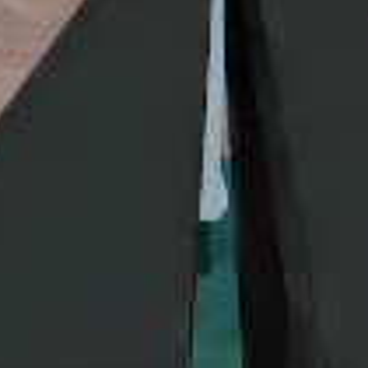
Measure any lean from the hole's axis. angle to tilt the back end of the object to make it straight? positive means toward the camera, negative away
+4°
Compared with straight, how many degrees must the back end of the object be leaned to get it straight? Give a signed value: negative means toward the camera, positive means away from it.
-4°
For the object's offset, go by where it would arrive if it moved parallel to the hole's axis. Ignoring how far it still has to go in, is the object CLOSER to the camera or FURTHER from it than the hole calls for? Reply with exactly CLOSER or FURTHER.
FURTHER
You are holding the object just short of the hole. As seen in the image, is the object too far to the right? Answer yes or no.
Yes
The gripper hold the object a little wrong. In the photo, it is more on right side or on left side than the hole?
Right side
